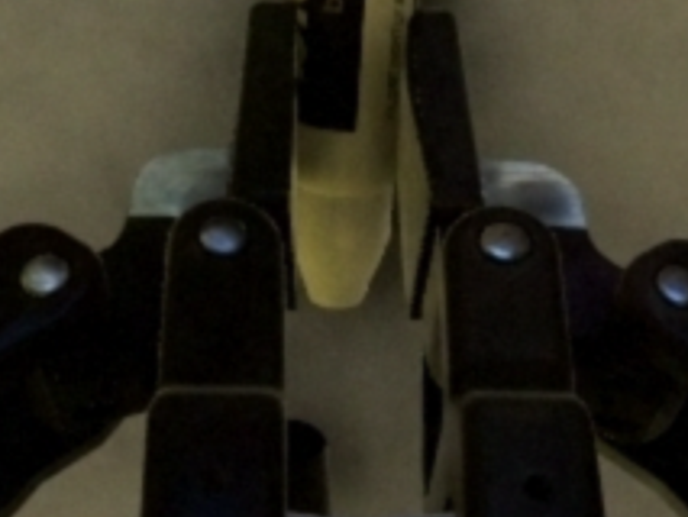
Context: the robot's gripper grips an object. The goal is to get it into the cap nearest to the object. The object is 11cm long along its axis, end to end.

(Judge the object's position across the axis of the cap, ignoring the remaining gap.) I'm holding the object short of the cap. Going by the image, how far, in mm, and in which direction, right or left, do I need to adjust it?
8 mm, left

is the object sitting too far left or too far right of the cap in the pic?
too far right

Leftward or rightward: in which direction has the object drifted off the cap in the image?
Rightward

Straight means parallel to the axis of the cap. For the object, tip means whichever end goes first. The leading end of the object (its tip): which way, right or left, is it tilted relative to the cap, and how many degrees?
Left, 2°

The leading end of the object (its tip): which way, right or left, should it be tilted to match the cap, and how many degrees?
Right, 2°

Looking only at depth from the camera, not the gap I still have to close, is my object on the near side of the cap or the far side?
It's on the far side.

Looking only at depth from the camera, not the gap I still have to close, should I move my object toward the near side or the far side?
Toward the near side.
